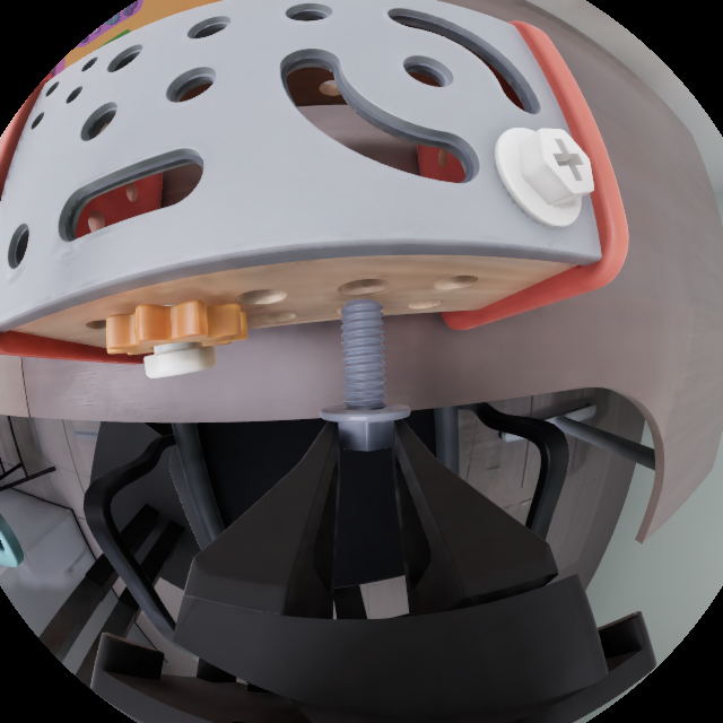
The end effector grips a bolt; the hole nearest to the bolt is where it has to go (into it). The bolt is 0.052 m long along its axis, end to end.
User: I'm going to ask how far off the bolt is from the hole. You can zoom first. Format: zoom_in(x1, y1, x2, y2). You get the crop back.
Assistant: zoom_in(240, 210, 480, 450)
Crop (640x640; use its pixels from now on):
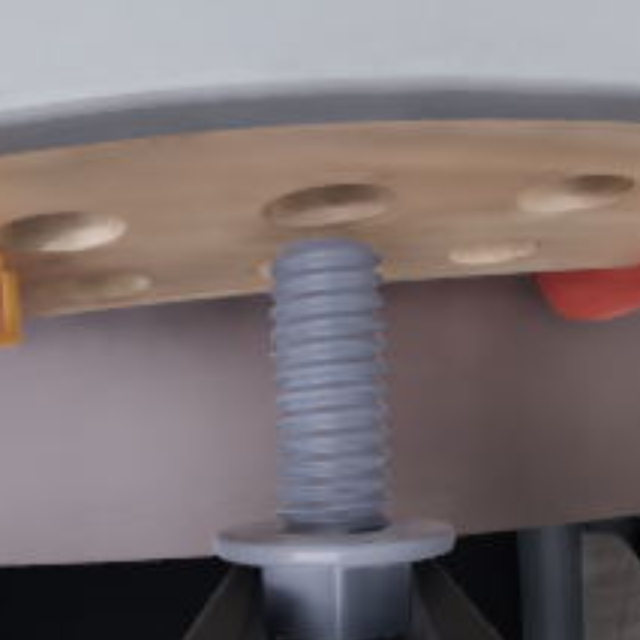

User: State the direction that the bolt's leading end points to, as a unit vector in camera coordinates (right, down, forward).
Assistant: [-0.03, -1.00, 0.05]

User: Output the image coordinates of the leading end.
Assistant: (328, 249)

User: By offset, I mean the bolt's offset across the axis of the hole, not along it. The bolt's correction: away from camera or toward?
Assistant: Toward the camera.

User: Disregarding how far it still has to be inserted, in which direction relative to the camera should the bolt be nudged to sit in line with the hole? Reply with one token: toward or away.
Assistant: toward

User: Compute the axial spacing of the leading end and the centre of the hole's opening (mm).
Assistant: 3

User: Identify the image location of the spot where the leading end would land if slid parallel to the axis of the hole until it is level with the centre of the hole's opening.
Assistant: (326, 226)

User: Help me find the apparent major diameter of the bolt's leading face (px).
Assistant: 103

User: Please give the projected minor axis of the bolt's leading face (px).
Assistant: 25

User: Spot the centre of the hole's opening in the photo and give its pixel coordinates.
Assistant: (329, 205)

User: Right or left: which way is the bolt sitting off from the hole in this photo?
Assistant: left

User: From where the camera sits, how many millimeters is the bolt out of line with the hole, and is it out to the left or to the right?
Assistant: 1 mm, to the left

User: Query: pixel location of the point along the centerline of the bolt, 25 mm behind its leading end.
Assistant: (334, 429)

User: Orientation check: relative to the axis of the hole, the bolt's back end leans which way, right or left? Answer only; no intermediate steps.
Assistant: left
